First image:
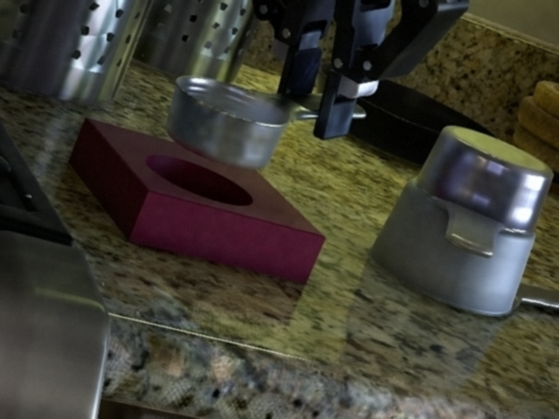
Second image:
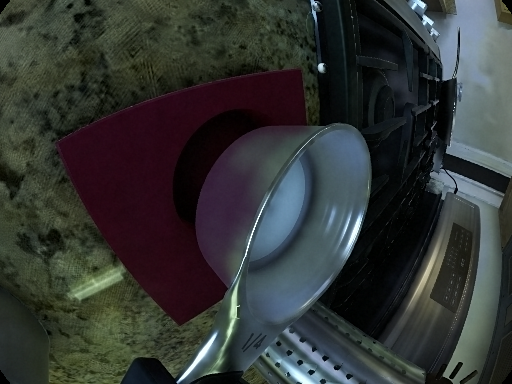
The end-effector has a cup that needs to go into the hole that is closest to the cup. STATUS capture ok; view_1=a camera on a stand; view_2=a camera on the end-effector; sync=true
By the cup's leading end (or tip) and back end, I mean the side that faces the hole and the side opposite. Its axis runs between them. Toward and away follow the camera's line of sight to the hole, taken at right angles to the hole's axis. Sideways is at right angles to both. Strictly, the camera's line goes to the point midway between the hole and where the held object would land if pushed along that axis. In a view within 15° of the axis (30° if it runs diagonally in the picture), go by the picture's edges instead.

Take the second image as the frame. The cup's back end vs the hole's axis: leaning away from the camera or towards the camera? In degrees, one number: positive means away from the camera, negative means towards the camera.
1

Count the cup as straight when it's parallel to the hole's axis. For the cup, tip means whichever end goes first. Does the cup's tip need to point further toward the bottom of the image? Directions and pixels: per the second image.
No

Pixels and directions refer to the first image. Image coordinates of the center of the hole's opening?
(199, 179)

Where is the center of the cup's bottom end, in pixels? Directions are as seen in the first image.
(215, 147)

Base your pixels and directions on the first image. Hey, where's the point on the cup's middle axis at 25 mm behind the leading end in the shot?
(232, 101)

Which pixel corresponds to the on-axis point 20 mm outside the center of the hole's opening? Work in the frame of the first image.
(214, 143)

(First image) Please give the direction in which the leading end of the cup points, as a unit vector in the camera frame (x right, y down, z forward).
[-0.34, 0.89, 0.29]

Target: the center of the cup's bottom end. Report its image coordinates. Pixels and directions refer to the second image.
(265, 206)

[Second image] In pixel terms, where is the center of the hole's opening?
(241, 181)

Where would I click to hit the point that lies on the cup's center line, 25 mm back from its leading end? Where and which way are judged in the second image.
(326, 235)

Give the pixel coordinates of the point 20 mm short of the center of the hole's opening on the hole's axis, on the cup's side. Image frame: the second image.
(275, 198)

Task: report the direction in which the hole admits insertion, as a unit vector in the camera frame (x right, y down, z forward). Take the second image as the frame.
[-0.62, -0.33, 0.72]

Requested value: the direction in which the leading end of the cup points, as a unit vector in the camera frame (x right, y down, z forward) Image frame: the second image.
[-0.65, -0.28, 0.70]

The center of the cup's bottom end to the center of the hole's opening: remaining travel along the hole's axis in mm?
17.5 mm

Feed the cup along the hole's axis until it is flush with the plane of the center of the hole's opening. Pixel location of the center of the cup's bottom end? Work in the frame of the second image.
(236, 189)

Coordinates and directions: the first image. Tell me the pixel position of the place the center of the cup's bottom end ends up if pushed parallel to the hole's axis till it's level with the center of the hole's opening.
(202, 179)
